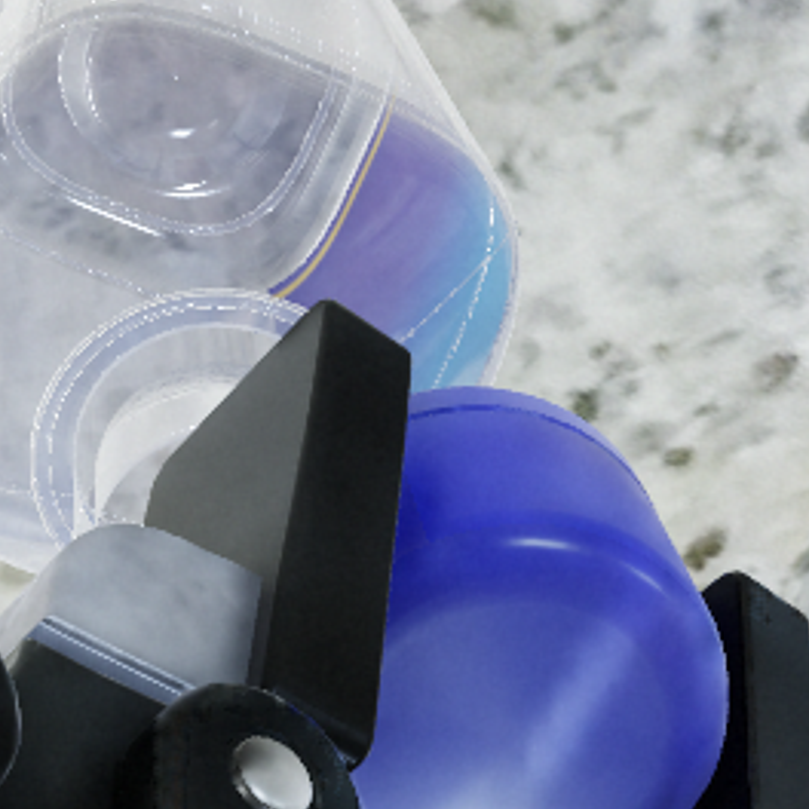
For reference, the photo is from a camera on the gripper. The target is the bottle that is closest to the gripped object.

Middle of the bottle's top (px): (226, 550)
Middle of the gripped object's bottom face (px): (455, 579)
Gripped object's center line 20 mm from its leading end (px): (503, 716)
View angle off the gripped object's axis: 28 deg
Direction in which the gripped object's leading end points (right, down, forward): [-0.21, -0.35, 0.91]
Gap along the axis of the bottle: 24.8 mm
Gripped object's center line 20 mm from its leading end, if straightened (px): (500, 717)
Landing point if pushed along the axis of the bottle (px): (412, 447)
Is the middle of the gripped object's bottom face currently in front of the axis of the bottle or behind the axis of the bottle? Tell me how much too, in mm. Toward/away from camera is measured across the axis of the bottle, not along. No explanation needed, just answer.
In front, 5.6 mm
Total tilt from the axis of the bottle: 1 deg
